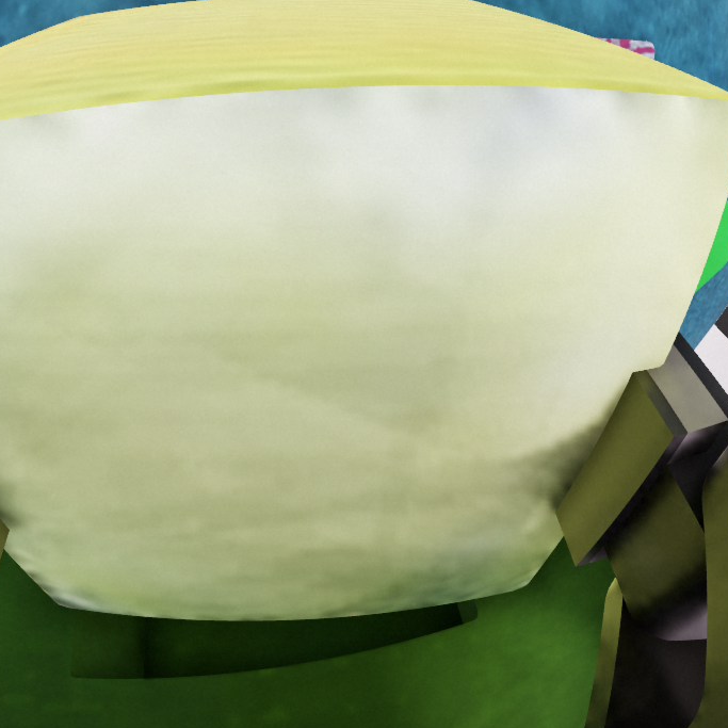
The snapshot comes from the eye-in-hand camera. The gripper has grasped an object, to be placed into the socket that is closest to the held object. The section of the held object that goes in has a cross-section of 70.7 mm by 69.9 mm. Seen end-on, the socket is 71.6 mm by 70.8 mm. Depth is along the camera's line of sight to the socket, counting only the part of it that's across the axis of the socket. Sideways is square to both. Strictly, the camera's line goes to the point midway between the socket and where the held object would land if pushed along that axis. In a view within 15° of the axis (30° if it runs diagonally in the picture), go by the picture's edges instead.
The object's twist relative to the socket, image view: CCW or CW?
CW
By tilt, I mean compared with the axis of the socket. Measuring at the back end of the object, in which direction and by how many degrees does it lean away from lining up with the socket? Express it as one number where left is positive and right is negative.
-11°
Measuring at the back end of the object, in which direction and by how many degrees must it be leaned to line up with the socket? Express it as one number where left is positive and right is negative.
+11°
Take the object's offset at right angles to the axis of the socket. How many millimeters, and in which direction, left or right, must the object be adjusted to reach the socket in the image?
12.0 mm, left
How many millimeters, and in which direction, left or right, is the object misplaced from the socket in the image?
12.0 mm, right
